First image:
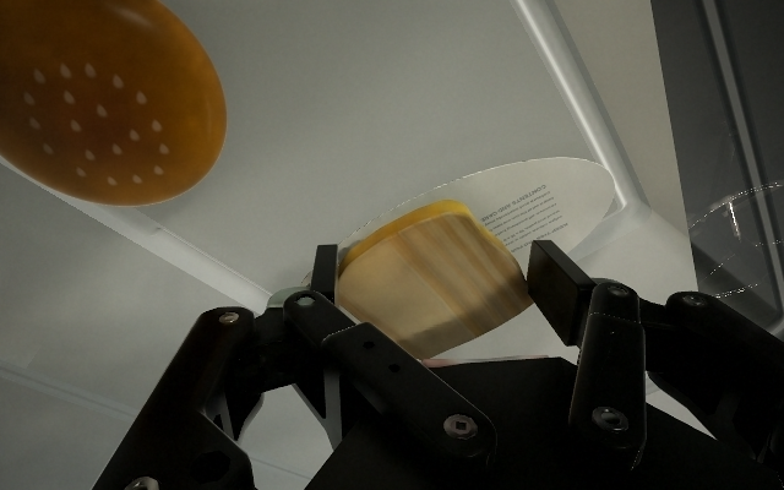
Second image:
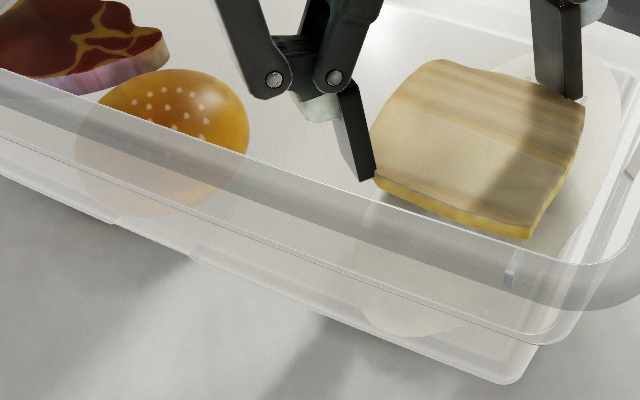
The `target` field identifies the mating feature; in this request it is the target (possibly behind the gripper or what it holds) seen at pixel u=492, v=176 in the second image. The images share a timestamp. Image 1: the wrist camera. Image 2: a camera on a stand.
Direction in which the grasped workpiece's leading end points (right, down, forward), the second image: [0.13, 0.57, 0.81]
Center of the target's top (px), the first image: [441, 262]
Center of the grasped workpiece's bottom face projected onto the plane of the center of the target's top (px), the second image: [470, 173]
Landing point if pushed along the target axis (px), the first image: [426, 254]
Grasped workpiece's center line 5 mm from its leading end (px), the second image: [471, 138]
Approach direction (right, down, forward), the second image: [0.13, 0.57, 0.81]
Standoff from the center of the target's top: 0.0150 m
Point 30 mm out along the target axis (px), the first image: [454, 318]
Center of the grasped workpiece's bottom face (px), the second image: [471, 147]
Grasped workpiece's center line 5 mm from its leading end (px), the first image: [433, 290]
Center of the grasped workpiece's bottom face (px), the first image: [431, 280]
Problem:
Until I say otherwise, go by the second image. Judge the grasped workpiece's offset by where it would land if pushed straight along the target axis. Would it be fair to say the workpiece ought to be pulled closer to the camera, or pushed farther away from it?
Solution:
pulled
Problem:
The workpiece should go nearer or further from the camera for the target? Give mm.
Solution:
Nearer, 0.9 mm.
